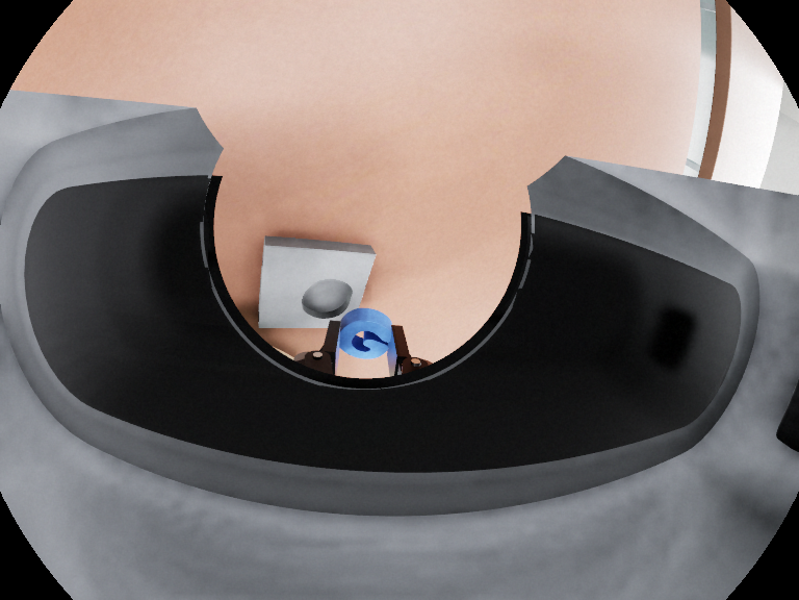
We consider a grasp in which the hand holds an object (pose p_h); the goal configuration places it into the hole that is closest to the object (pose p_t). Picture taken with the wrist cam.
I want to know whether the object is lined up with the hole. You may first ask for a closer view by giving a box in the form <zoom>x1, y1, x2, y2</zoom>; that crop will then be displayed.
<zoom>280, 260, 420, 400</zoom>
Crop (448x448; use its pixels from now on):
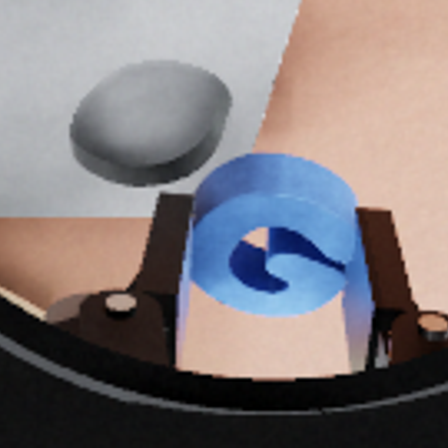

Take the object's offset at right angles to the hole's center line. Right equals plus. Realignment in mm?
-17.0 mm

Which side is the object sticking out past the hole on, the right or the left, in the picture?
right

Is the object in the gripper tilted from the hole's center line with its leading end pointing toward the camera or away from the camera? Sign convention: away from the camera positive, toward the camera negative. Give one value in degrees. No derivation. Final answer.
7

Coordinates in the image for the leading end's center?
(272, 213)

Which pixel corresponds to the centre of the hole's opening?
(151, 124)

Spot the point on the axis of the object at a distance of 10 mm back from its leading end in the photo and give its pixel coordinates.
(271, 250)

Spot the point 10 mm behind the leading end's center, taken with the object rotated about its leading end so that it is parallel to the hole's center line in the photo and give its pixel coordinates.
(288, 250)

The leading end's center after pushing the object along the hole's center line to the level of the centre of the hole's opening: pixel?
(227, 102)
